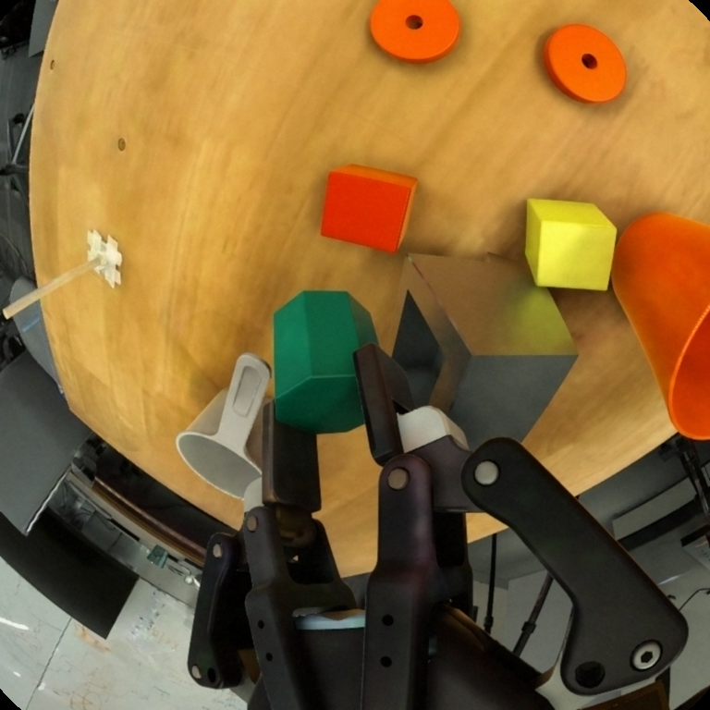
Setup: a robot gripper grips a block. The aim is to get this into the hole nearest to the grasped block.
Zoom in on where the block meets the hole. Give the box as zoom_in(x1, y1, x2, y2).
zoom_in(170, 190, 480, 500)
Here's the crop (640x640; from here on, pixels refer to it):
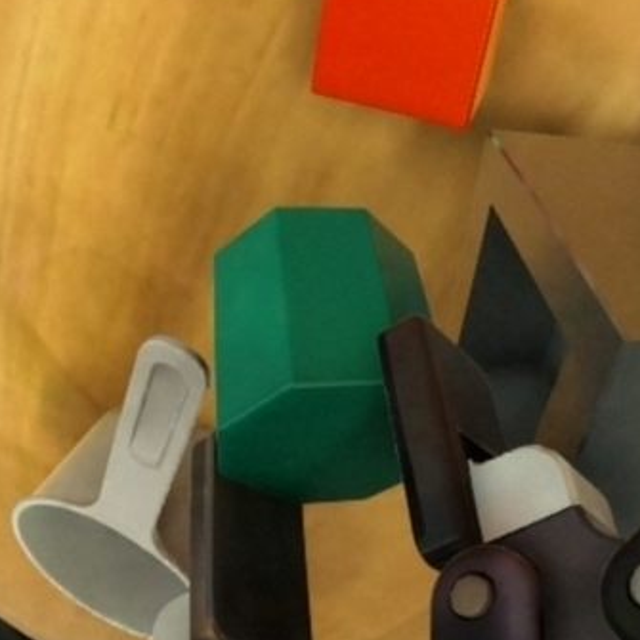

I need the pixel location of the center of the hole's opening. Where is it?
[497, 358]

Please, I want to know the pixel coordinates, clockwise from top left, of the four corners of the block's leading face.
[415, 245], [463, 414], [435, 472], [396, 311]

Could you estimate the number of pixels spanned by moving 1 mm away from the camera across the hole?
1.9

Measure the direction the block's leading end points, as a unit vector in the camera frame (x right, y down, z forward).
[0.97, -0.02, 0.24]

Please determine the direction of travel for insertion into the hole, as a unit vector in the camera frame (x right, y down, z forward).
[0.98, 0.00, 0.19]

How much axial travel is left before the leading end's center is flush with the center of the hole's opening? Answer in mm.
13 mm

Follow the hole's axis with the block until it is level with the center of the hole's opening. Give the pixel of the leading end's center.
[494, 354]

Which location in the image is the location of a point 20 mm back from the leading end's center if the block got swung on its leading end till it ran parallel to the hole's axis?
[313, 356]

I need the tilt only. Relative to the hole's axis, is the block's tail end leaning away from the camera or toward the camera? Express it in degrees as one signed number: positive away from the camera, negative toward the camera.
-3

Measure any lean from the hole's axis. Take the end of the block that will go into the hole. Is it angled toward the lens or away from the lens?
Away from the lens

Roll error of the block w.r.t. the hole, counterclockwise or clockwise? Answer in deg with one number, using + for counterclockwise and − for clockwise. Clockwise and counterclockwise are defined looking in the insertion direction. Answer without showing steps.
-11
